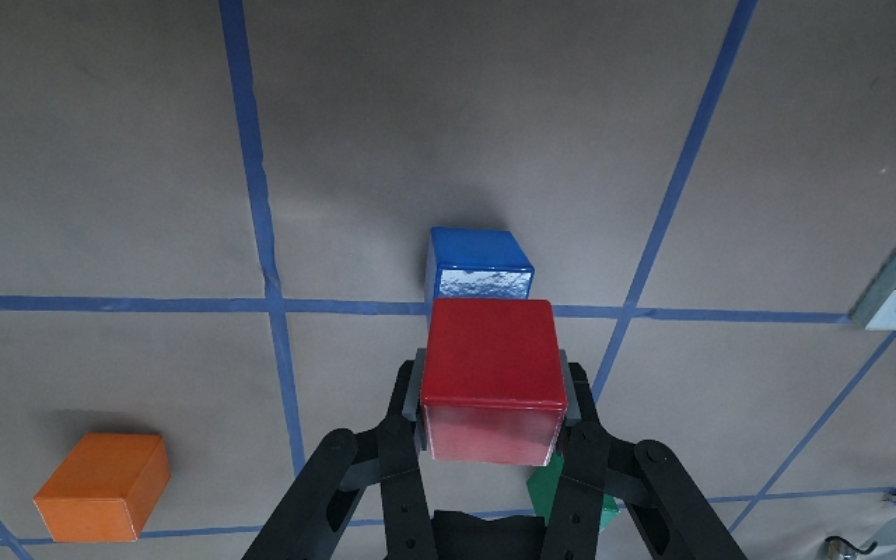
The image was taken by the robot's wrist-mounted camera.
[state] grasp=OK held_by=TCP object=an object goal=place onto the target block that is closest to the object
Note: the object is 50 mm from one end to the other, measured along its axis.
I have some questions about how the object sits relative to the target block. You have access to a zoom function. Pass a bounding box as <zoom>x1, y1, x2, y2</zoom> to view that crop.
<zoom>310, 220, 630, 540</zoom>
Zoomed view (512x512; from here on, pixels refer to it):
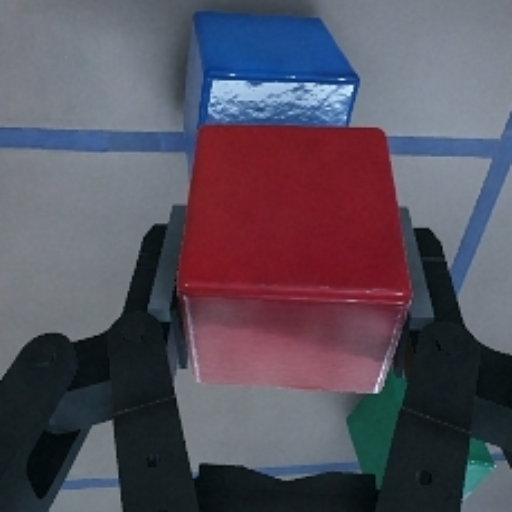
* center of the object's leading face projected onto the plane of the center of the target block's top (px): (273, 137)
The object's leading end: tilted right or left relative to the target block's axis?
right
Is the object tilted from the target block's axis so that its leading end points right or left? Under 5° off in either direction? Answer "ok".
right
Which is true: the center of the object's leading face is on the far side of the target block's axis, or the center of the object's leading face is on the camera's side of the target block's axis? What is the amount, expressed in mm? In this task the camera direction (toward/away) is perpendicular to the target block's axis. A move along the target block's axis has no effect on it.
camera's side, 2 mm
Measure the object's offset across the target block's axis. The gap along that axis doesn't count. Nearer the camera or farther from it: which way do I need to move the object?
Farther from it.
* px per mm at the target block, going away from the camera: 2.5
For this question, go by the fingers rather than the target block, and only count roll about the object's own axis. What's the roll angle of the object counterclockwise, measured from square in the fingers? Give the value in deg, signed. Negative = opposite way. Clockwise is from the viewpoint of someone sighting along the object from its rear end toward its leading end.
-2.8
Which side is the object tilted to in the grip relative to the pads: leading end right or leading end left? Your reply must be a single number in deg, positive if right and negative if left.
-0.5
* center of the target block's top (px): (273, 142)
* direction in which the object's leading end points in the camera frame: [0.07, -0.68, 0.73]
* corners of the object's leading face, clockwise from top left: (198, 119), (385, 123), (363, 231), (209, 226)
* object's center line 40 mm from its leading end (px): (289, 309)
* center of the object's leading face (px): (288, 180)
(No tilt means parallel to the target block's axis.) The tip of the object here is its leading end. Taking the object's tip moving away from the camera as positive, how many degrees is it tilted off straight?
-9.6°
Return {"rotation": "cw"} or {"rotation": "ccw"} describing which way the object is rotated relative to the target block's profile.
{"rotation": "ccw"}
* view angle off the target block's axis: 36.0°
